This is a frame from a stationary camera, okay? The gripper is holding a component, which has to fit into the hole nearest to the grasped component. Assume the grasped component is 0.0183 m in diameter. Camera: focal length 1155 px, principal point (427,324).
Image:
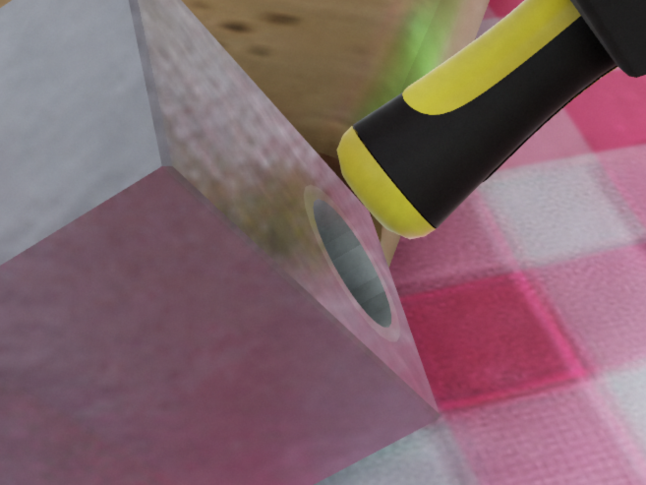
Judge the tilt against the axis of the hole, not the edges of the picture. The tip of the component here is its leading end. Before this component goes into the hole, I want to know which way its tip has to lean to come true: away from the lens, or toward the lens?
Away from the lens

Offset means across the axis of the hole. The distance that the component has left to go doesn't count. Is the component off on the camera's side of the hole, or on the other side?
the other side

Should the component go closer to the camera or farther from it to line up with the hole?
Closer

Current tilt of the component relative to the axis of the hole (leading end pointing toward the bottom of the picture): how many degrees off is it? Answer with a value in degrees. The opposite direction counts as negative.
9

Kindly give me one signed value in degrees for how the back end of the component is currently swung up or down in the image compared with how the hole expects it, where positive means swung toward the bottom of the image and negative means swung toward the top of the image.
-9°

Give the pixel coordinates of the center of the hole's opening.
(353,263)

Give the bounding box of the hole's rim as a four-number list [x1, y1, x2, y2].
[312, 198, 391, 327]

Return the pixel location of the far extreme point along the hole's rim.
(366,253)

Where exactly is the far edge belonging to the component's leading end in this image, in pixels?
(371,200)

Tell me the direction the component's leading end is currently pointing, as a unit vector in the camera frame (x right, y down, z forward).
[-0.78, 0.62, 0.12]

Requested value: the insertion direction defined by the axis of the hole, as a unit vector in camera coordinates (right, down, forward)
[-0.86, 0.47, 0.20]

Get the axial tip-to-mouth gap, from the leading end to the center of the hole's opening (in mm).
4.4 mm

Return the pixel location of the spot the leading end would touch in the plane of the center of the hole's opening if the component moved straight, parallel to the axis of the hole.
(339,216)
